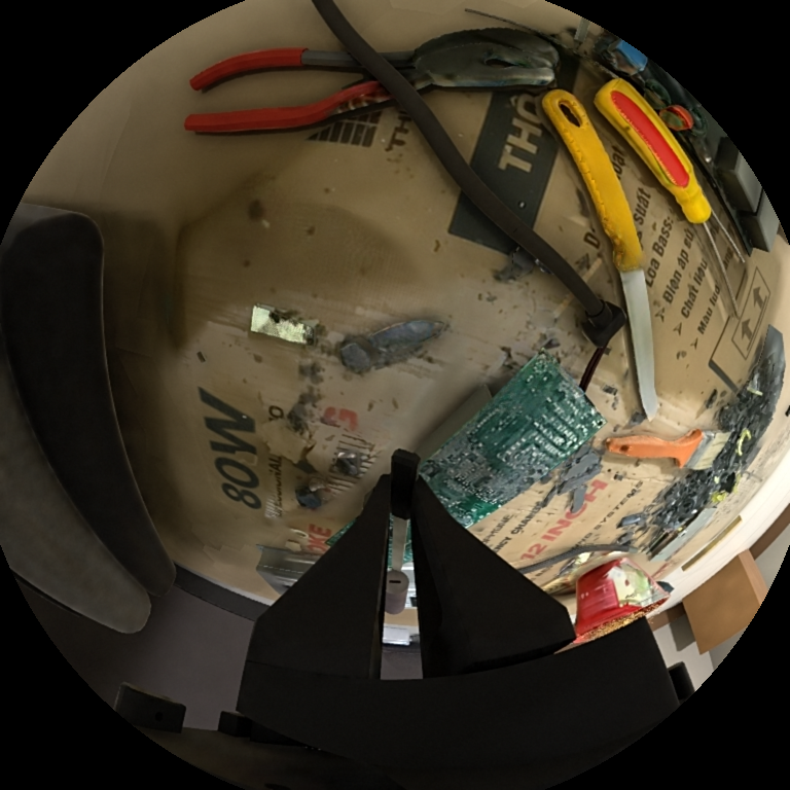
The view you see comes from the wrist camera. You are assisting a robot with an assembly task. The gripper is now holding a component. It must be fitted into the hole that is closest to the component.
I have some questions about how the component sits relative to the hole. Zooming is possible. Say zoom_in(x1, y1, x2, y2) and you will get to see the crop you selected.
zoom_in(350, 500, 460, 610)
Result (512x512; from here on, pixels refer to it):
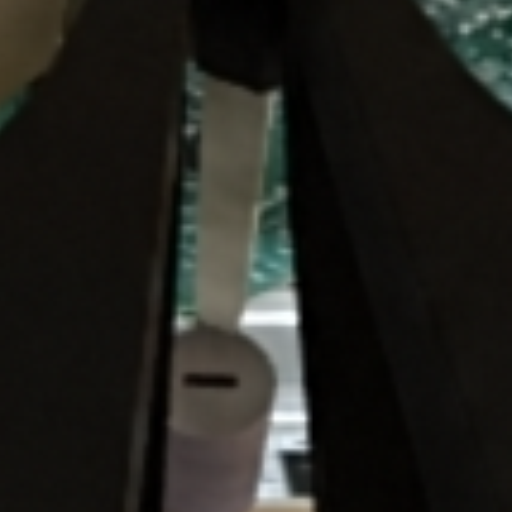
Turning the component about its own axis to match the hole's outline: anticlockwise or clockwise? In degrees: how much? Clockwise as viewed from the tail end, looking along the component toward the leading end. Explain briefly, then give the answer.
Across its leading end, its midline runs from [198, 318] to [236, 333]
Matched to the hole, that would run from [197, 324] to [237, 327]
So it's rolled about 20° clockwise
Answer: Anticlockwise, 20°
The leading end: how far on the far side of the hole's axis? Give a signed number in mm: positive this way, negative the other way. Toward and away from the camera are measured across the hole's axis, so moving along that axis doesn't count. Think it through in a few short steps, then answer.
Leading end at [217, 326], hole at [210, 381]
Gap along the axis ≈ 3.0 mm
Pushed straight in, it lands at [216, 334]
Its miss has a component of 47.0 px further from the camera
Scale that way ≈ 6.43 px/mm
Offset = 47.0 / 6.43 = 7.3 mm
Answer: 7.3
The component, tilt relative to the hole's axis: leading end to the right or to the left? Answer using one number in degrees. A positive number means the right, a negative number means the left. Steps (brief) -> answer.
Leading end at [217, 326]
50 mm back along its center line: [231, 175]
If it were straight, that would be at [230, 138]
The difference has a component of 3.0 px to the right
At about 9.54 px/mm, that's 3.0 / 9.54 = 0.3 mm
Its tail end leans asin(0.3 / 50) = 0° that way
Answer: 0
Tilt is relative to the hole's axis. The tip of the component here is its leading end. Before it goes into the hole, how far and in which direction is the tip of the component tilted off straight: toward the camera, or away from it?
5° away from the camera
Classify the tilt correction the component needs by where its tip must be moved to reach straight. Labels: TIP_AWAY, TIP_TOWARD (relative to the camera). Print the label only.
TIP_TOWARD
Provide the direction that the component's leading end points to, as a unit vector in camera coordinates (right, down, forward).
[-0.02, 0.80, 0.60]
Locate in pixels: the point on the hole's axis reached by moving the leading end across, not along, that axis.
[211, 373]
